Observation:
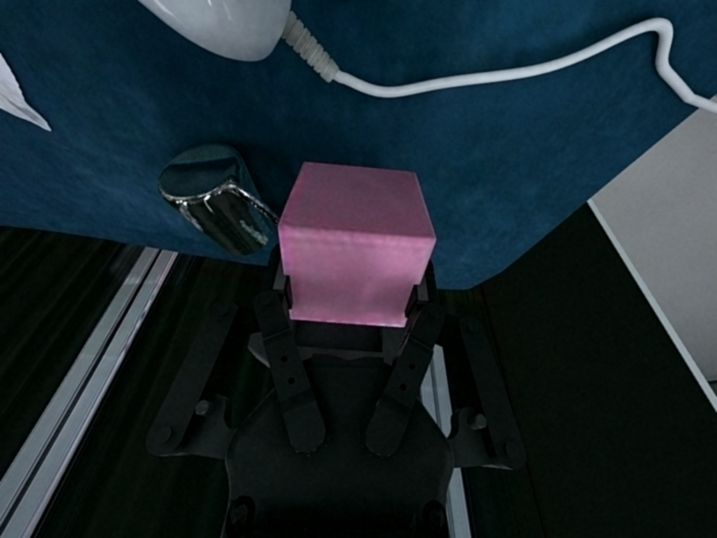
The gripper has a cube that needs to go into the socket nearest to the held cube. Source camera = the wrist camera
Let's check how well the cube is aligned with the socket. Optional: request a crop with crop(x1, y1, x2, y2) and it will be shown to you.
crop(200, 140, 500, 440)
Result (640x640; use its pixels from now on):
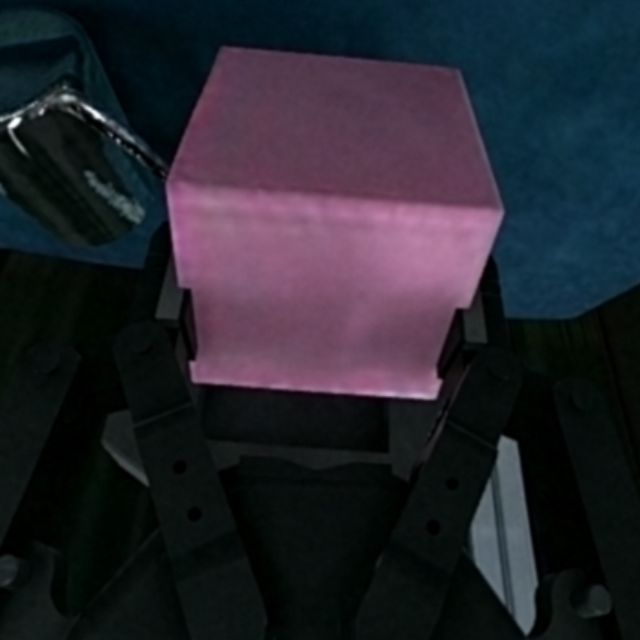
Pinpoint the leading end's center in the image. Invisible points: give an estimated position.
(319, 304)
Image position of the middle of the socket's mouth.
(298, 357)
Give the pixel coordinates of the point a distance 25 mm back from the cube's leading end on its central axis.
(326, 247)
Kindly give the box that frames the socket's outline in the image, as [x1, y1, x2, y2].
[189, 274, 389, 453]
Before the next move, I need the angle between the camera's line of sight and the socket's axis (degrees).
25.1
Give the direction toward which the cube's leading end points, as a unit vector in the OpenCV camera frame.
[-0.10, 0.72, 0.69]
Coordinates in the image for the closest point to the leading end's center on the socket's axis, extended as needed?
(302, 304)
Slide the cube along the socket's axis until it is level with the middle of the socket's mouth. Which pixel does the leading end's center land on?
(313, 357)
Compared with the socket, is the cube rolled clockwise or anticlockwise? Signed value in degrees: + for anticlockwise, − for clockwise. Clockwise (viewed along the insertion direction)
+0.8
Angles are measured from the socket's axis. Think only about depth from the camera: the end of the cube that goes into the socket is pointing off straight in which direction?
Toward the camera
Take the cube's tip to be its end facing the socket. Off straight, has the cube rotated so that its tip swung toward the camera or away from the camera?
Toward the camera
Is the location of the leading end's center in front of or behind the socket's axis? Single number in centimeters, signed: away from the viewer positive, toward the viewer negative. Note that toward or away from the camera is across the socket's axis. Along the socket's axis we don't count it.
+0.05
